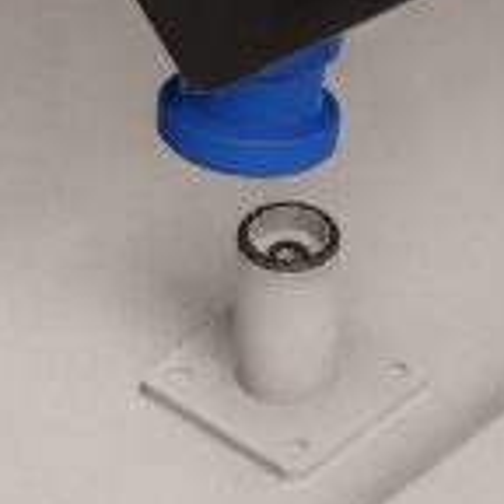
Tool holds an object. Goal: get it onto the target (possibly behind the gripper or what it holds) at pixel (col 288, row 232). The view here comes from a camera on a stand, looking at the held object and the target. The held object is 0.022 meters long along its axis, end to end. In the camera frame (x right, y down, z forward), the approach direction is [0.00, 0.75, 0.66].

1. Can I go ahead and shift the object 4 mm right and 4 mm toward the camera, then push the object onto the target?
No. That move goes the wrong way. Swing the object's rear end 5 degrees left and 13 degrees toward the camera, pivoting on its lower end. Shift the object 4 mm right and 4 mm away from the camera. Then push it straight on.
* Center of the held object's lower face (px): (246, 136)
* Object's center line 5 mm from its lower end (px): (252, 81)
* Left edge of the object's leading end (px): (154, 128)
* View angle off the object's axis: 62 degrees
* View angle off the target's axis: 49 degrees
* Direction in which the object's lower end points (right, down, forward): [-0.10, 0.87, 0.48]
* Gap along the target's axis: 14 mm
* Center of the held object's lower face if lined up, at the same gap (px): (291, 105)
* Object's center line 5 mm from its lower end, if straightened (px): (246, 88)
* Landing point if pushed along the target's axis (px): (244, 264)
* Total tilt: 14 degrees
